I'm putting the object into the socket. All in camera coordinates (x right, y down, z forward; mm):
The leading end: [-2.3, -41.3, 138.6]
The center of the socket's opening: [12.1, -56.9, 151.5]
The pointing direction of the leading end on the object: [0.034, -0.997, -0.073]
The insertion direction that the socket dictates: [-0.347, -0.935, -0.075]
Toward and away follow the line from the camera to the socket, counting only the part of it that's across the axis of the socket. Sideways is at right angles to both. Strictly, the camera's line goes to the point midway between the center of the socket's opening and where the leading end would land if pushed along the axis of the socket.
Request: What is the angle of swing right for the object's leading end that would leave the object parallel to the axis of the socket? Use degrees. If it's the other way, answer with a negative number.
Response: -22

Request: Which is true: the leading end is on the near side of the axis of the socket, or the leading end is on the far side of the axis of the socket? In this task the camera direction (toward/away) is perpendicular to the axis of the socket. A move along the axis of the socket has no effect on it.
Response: Near side

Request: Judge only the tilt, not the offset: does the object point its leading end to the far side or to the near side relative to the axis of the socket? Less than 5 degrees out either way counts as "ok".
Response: ok

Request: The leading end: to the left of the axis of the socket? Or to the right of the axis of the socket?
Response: Left
